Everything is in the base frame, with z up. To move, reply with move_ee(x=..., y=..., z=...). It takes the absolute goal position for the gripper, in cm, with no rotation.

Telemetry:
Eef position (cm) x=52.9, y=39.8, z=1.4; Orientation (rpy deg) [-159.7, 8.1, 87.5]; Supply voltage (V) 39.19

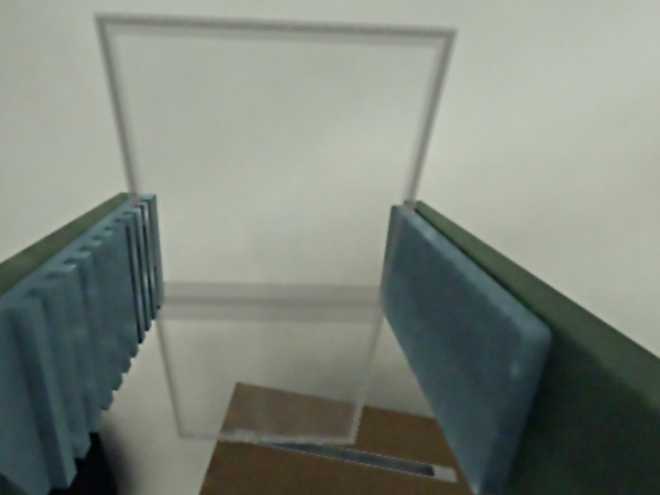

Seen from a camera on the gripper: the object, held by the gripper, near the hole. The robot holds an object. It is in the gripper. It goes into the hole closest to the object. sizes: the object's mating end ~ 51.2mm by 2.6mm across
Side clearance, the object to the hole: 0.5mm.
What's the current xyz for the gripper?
x=52.9, y=39.8, z=1.4
